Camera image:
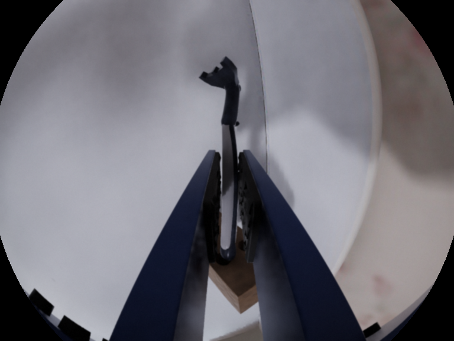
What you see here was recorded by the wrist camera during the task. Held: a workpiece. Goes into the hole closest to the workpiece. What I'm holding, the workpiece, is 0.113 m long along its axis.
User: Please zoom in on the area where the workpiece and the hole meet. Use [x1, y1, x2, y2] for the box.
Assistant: [170, 190, 270, 290]
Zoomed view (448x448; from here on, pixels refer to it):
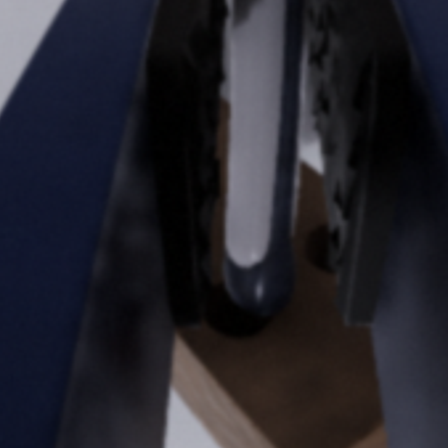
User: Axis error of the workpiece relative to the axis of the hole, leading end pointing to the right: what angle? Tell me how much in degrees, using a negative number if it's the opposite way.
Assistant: -8
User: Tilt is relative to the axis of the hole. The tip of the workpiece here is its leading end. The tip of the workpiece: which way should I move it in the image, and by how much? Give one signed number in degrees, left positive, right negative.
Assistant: -8°
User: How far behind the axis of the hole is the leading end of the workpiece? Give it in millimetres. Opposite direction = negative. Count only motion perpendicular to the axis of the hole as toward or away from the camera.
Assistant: -0.9
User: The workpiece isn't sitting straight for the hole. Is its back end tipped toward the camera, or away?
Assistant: Away
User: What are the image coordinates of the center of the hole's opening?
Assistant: (236, 307)
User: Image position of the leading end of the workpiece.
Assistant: (260, 300)
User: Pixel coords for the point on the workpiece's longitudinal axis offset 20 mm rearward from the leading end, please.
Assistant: (261, 184)
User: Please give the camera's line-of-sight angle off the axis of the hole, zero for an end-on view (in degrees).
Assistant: 39
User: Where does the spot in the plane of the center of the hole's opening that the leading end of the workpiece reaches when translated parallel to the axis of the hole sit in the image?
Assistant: (261, 308)
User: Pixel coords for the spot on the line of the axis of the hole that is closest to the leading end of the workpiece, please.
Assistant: (235, 300)
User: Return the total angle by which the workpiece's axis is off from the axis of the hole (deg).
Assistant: 14
